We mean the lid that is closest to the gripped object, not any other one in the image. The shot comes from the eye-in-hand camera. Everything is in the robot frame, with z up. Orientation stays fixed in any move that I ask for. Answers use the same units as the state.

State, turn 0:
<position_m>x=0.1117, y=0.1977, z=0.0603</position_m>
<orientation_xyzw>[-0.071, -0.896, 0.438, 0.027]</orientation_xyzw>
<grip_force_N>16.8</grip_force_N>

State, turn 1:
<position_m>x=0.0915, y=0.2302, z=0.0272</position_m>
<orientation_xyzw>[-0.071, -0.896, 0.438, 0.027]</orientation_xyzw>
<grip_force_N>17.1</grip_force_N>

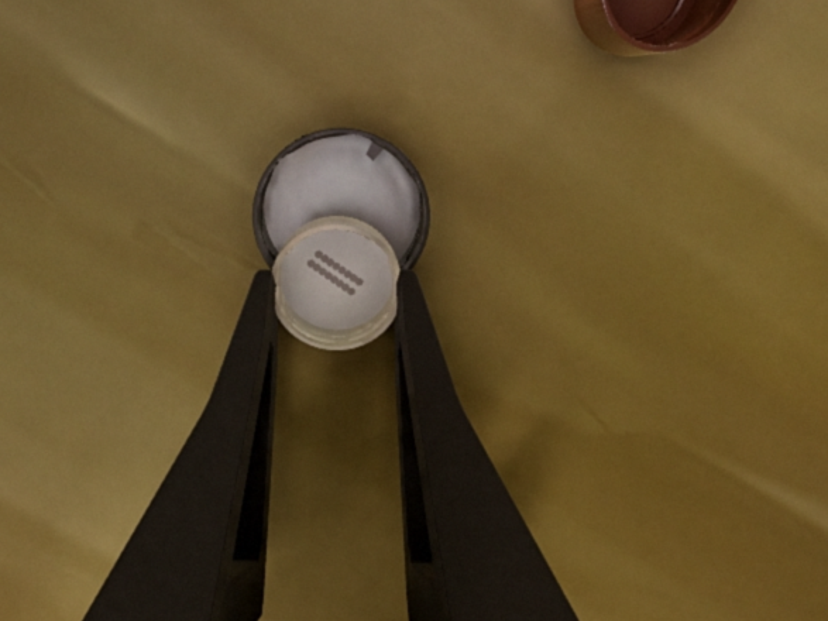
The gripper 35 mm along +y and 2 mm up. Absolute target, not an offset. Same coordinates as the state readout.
x=0.0915, y=0.2652, z=0.0292
